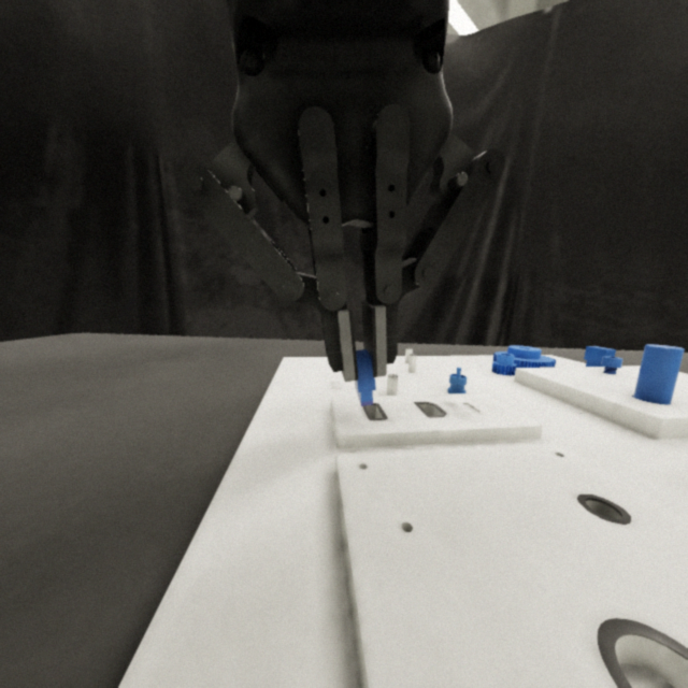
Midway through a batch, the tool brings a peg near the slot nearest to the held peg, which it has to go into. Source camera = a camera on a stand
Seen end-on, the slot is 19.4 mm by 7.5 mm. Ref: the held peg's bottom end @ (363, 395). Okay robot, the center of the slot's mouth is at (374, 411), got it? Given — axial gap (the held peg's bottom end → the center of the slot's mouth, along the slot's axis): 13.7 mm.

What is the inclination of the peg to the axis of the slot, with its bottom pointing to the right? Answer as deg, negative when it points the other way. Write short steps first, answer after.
Bottom at (363, 395)
20 mm back along its center line: (361, 364)
If it were straight, that would be at (364, 361)
The difference has a component of 2.4 px to the left
At about 1.84 px/mm, that's 2.4 / 1.84 = 1.3 mm
Its rear end leans asin(1.3 / 20) = 4° that way, so its bottom points to the right
Answer: +4
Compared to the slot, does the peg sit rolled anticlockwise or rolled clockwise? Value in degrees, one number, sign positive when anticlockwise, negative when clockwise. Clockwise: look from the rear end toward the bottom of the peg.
+1
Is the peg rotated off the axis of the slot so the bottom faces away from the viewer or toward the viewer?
Away
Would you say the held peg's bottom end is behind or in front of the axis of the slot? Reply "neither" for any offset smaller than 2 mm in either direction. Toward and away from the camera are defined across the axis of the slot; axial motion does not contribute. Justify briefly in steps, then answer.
Bottom at (363, 395), slot at (374, 411)
Gap along the axis ≈ 13.7 mm
Pushed straight in, it lands at (362, 418)
Its miss has a component of 7.8 px toward the viewer
Scale that way ≈ 0.75 px/mm
Offset = 7.8 / 0.75 = 10.4 mm
Answer: In front
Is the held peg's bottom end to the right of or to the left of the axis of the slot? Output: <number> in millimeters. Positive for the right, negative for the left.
-6.5
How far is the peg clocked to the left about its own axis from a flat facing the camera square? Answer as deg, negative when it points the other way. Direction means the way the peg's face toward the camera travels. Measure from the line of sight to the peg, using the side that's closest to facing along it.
-11
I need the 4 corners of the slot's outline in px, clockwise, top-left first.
(365, 404), (376, 404), (384, 418), (371, 418)
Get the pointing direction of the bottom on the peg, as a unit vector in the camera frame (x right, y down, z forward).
[0.08, 0.91, 0.41]
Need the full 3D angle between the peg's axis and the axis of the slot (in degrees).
15 deg
